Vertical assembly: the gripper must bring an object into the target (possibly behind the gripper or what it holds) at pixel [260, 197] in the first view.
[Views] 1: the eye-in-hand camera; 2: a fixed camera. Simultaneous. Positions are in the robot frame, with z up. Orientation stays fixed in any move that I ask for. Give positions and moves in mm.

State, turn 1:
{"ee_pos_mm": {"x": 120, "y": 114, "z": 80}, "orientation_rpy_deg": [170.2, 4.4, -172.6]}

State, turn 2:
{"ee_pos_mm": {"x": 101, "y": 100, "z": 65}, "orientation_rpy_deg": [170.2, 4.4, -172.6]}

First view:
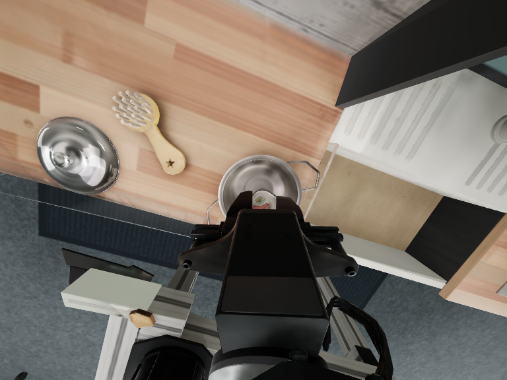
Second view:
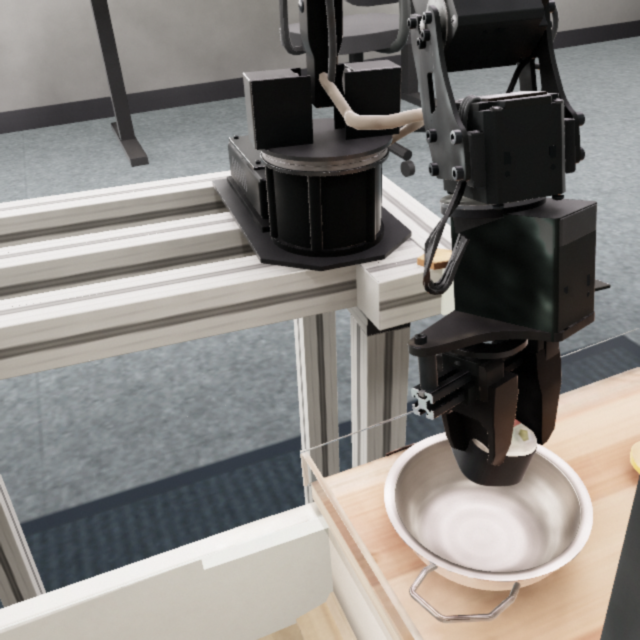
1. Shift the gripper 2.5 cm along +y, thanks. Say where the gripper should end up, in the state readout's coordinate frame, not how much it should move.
{"x": 101, "y": 125, "z": 65}
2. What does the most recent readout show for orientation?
[170.2, 4.4, -172.6]
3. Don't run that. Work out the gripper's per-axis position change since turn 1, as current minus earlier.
{"x": -19, "y": -14, "z": -15}
